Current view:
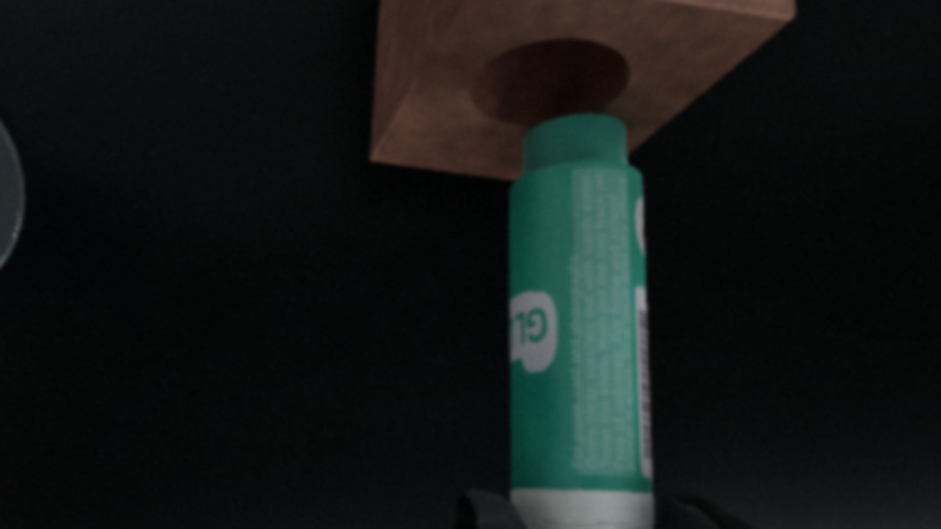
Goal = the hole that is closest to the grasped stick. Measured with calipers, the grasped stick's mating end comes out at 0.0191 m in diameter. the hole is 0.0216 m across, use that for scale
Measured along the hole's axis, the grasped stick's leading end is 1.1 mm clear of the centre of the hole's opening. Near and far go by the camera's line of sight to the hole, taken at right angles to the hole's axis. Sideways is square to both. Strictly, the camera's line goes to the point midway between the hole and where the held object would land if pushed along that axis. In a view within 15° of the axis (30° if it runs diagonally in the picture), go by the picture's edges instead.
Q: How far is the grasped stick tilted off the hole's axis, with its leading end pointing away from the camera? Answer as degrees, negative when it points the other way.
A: -3.7

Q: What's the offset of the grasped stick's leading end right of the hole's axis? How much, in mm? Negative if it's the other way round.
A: +3.7

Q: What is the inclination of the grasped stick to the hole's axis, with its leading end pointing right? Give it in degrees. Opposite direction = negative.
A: -1.5

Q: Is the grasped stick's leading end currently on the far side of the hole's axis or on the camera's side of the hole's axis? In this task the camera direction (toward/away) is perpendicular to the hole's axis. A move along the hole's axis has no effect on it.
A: Far side

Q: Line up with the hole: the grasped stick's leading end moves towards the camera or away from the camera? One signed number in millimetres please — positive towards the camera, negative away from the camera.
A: +13.3

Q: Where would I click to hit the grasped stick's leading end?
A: (572, 136)

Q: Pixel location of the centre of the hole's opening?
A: (547, 85)

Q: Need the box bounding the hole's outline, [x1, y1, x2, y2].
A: [469, 38, 630, 125]

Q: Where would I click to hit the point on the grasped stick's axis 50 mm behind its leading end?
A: (579, 455)

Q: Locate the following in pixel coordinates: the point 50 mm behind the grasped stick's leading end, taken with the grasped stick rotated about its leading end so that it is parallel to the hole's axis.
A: (570, 452)

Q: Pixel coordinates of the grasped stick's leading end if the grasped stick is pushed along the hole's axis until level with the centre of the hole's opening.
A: (572, 130)

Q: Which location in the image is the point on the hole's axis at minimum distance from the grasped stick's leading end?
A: (546, 92)
